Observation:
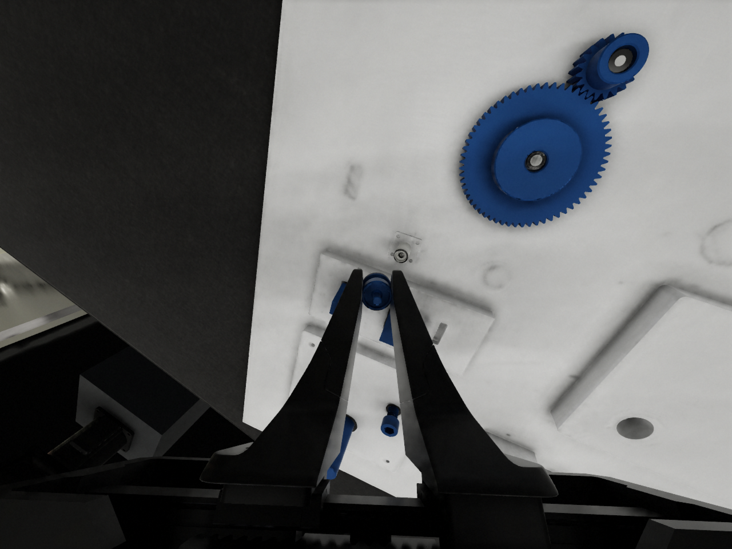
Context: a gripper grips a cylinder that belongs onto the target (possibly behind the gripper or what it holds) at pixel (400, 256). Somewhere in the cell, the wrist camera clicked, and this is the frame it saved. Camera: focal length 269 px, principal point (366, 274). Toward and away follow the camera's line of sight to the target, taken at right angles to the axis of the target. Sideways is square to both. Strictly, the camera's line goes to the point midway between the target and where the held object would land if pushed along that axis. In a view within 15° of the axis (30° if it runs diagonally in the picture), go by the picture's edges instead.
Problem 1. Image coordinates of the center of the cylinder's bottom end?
(376, 287)
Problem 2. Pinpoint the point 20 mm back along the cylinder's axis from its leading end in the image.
(376, 299)
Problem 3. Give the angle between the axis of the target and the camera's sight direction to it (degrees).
20 deg
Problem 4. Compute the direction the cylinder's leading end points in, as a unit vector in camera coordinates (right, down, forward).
[0.03, -0.21, 0.98]
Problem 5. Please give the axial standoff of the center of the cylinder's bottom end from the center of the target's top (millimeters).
33 mm
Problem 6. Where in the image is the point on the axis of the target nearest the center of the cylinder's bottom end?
(389, 278)
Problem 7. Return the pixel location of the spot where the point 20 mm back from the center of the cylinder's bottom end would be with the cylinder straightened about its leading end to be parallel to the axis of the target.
(364, 307)
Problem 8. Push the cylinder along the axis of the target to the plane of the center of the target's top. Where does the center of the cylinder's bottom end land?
(389, 264)
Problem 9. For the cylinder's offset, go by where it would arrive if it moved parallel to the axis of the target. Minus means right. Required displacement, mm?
-4 mm
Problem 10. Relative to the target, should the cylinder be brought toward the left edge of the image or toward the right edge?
It should be brought toward the right edge.
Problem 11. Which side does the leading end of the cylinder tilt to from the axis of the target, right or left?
Left
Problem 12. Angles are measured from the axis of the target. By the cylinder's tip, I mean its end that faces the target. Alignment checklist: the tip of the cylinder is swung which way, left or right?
left
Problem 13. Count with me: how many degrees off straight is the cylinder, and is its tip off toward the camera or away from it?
15 degrees, away from the camera.
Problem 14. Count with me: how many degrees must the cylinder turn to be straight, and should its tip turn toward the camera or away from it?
15 degrees, toward the camera.
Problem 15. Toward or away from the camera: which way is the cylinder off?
Away from the camera
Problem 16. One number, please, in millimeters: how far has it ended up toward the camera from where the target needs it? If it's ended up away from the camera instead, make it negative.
-8 mm
